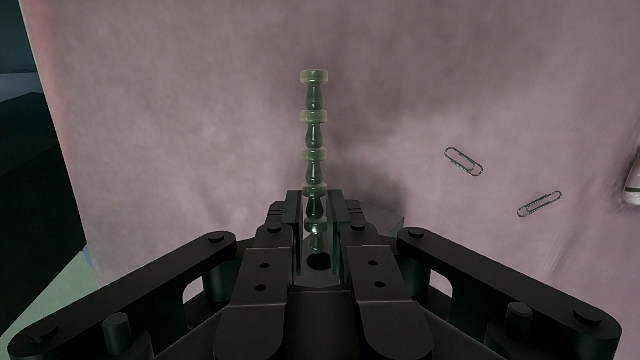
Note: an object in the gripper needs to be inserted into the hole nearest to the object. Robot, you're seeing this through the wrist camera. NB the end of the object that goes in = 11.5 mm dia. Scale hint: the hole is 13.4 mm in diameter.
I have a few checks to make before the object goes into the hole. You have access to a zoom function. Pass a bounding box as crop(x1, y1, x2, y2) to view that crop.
crop(240, 150, 400, 310)
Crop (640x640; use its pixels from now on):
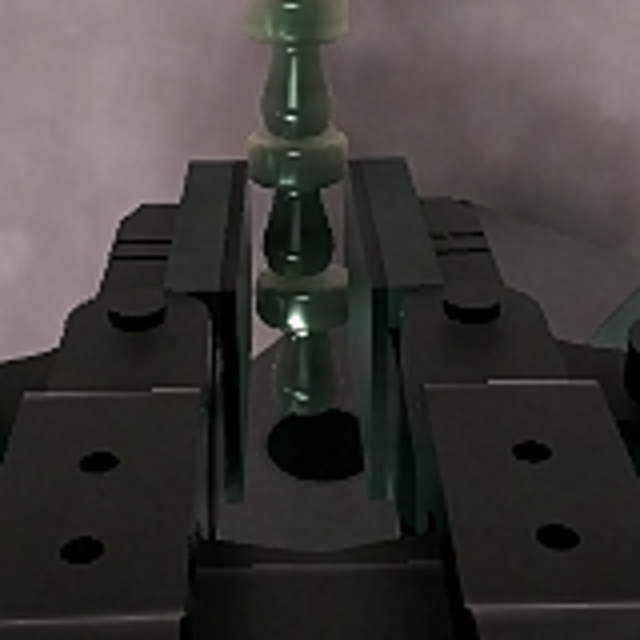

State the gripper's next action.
Tilt the object's rear end 14 degrees towards the camera, pivoting on its leading end. Move the object 1.9 mm right. Then push it straight in.
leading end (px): x=306, y=405
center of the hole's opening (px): x=322, y=443
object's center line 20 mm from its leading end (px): x=304, y=242
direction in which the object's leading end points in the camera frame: [0.01, 0.97, 0.22]
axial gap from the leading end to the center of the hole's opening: 5.6 mm
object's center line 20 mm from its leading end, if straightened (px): x=307, y=260
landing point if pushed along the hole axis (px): x=306, y=443
